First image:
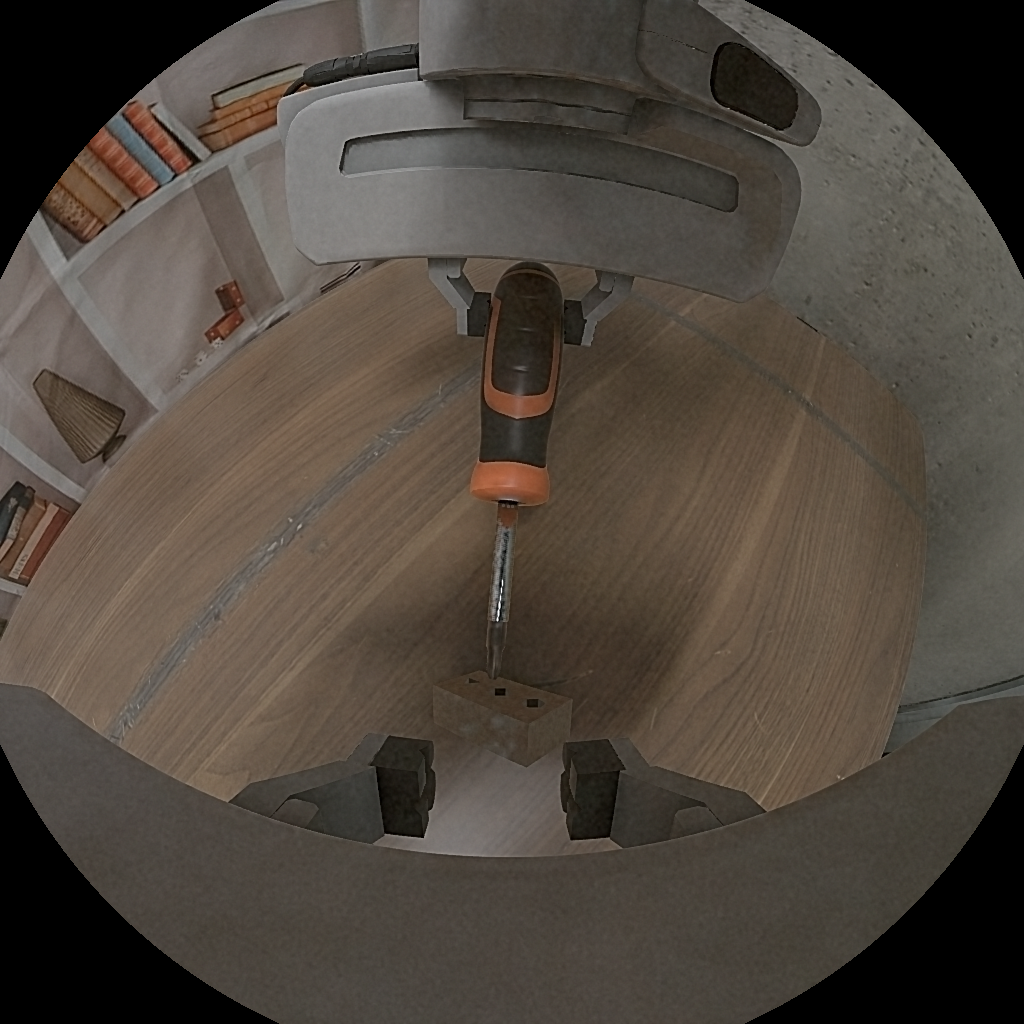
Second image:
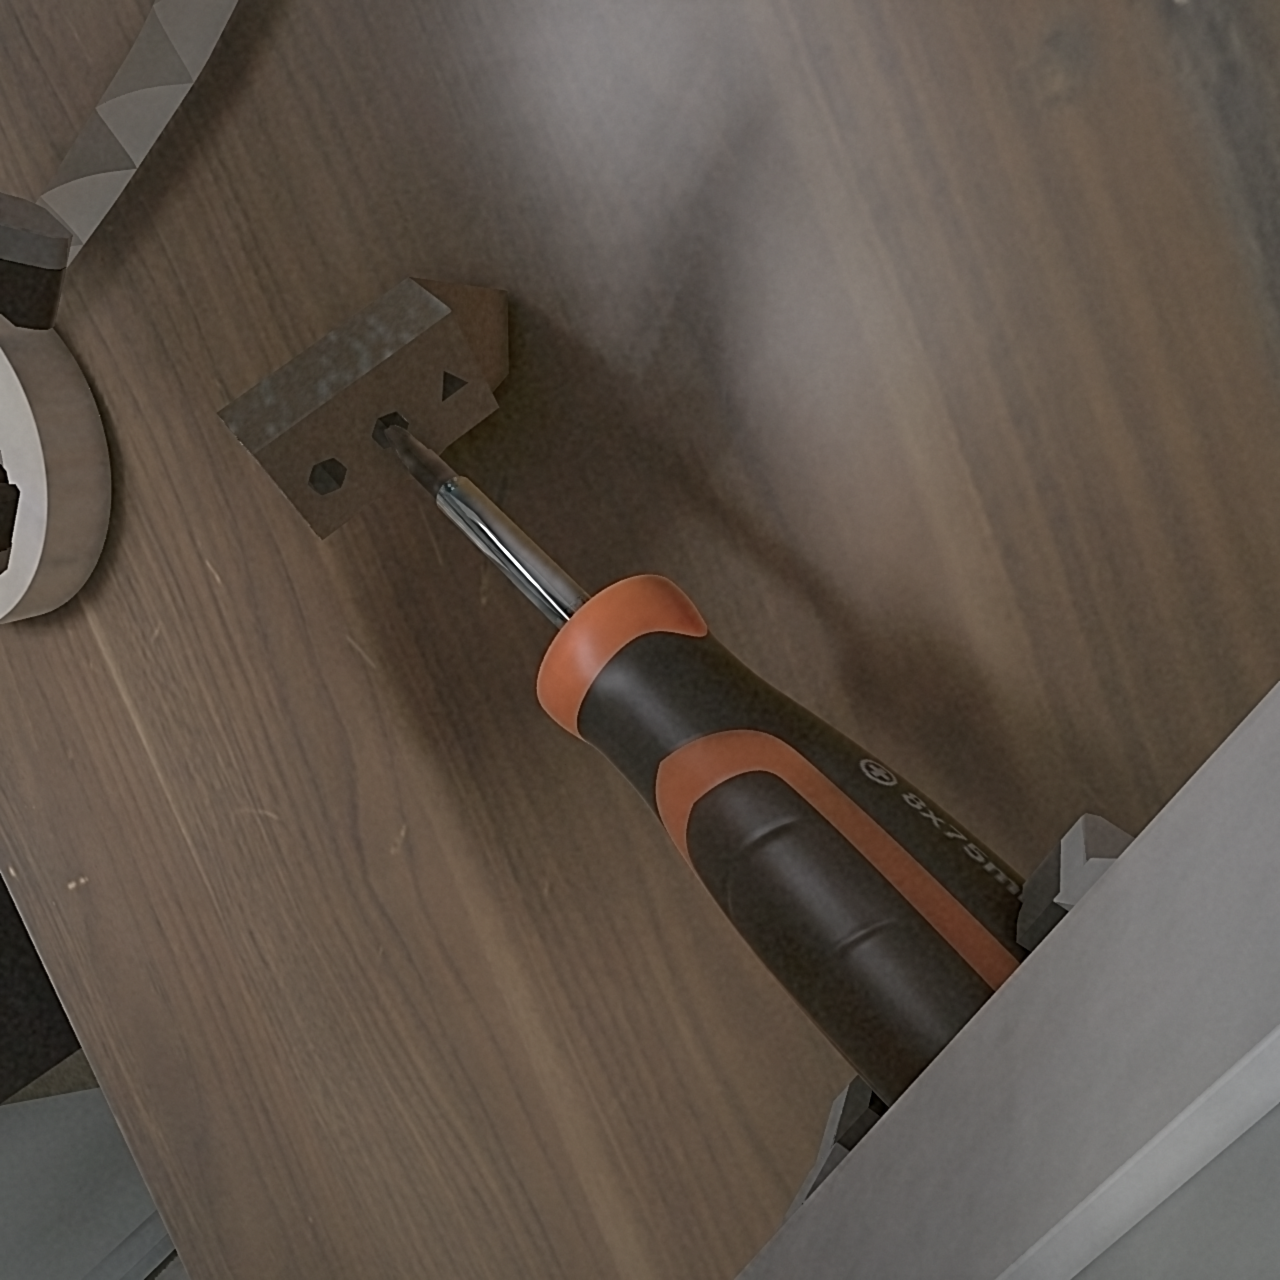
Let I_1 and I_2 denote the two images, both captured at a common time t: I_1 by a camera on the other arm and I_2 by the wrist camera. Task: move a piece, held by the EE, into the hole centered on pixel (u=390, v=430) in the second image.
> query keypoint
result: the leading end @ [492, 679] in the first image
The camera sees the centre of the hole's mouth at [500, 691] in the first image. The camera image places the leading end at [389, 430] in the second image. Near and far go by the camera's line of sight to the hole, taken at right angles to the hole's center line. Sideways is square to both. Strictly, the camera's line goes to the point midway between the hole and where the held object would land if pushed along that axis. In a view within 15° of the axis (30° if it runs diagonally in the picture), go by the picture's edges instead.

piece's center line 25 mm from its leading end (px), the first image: [497, 618]
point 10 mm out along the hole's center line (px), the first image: [500, 670]
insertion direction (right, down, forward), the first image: [-0.02, 1.00, -0.06]
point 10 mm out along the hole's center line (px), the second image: [412, 451]
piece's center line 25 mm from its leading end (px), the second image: [454, 494]
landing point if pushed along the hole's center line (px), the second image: [371, 413]
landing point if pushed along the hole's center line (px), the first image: [492, 697]
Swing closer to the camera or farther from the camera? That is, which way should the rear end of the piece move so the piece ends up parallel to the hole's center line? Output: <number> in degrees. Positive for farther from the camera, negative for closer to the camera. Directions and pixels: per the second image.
-6
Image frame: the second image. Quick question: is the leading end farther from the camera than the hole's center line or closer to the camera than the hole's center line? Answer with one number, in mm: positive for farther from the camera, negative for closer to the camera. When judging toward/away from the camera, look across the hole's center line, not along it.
-7
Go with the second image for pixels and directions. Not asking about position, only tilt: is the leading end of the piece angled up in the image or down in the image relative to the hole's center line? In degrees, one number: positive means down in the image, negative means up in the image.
0
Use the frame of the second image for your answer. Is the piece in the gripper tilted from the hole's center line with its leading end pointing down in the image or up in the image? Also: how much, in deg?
0 degrees
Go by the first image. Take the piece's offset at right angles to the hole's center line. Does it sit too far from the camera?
No.
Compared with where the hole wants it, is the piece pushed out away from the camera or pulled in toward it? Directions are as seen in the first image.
Pulled in
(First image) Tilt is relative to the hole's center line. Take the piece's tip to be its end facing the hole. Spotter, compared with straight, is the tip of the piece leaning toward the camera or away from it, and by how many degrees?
Toward the camera, 5°
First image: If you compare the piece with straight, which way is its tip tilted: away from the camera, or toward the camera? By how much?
Toward the camera, 5 degrees
